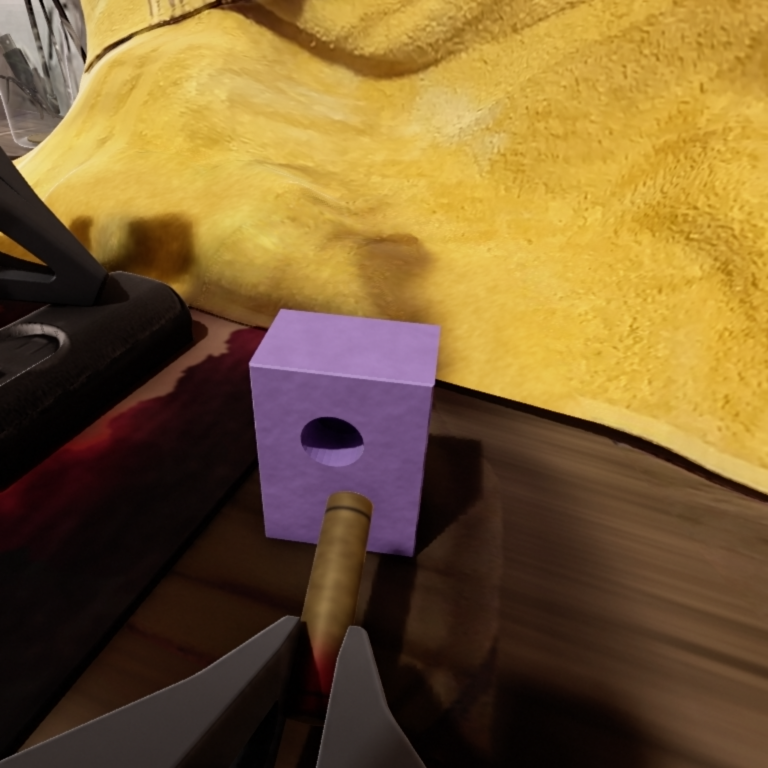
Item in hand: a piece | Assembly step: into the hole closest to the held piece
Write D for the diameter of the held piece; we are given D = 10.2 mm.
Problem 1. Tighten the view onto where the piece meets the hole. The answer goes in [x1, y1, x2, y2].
[220, 390, 560, 730]
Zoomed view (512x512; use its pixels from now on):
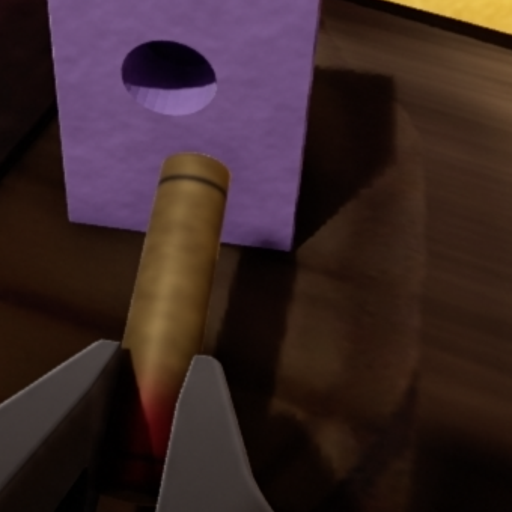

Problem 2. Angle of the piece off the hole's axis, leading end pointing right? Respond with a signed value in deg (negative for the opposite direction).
-3

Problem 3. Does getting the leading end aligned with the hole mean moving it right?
no

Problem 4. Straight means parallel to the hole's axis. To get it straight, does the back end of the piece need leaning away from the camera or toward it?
Toward the camera
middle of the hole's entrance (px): (168, 78)
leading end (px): (198, 161)
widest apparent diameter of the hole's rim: 97 px
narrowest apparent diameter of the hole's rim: 72 px
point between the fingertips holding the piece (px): (154, 393)
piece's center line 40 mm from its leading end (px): (141, 457)
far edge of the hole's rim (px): (160, 113)
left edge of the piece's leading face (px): (164, 154)
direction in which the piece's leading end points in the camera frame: [0.13, -0.76, 0.64]
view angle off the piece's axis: 62°
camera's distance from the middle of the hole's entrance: 14.6 cm
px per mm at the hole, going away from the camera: 4.7
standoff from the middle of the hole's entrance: 15 mm
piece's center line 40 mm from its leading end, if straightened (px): (135, 420)
